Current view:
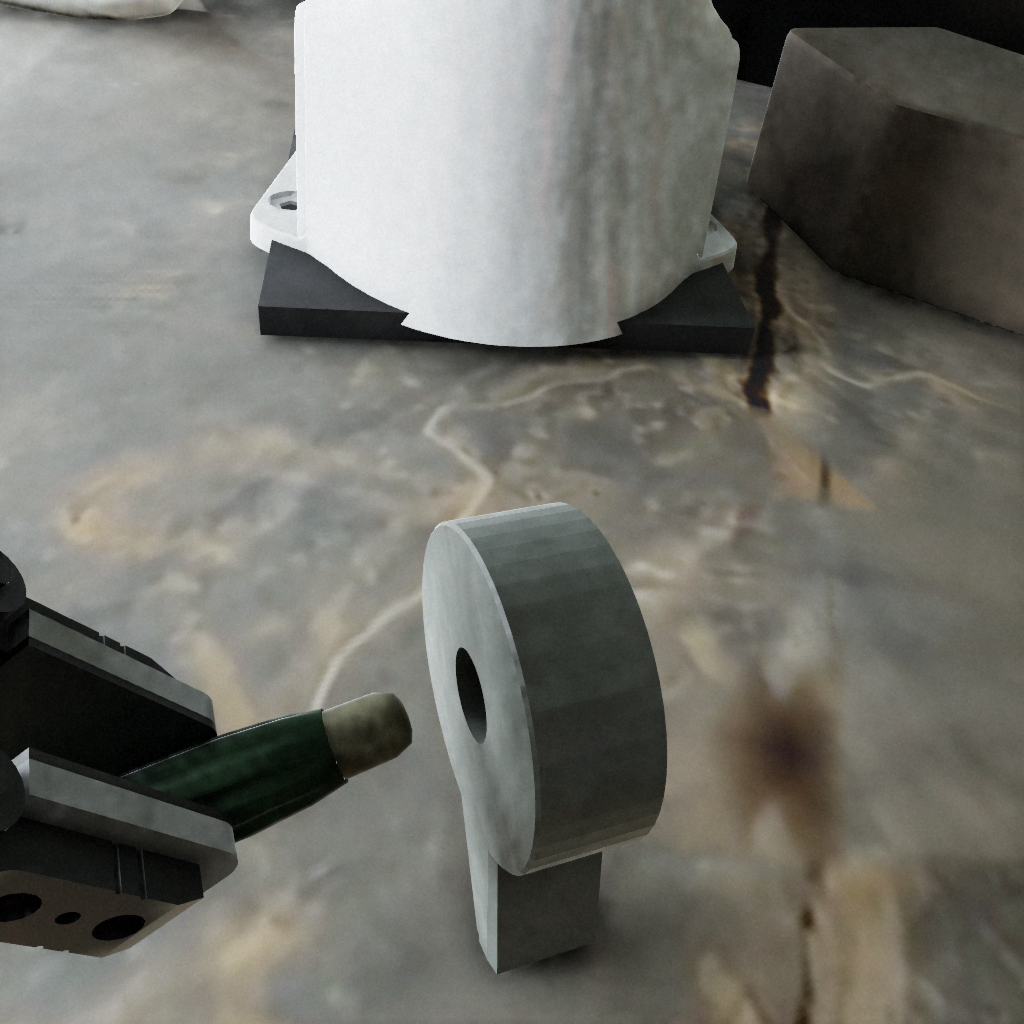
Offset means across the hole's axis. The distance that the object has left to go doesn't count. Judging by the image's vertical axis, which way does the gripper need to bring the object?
Up

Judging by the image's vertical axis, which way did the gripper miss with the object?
Down

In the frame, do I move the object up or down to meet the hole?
up

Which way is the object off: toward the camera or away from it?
Away from the camera, 1.7 mm.

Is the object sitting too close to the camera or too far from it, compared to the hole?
Too far

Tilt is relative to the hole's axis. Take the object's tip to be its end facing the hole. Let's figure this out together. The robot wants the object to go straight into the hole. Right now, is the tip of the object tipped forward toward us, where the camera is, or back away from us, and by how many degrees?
Forward toward us, 11.9 degrees.

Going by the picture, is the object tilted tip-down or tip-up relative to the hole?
tip-up

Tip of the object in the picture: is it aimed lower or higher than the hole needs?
higher
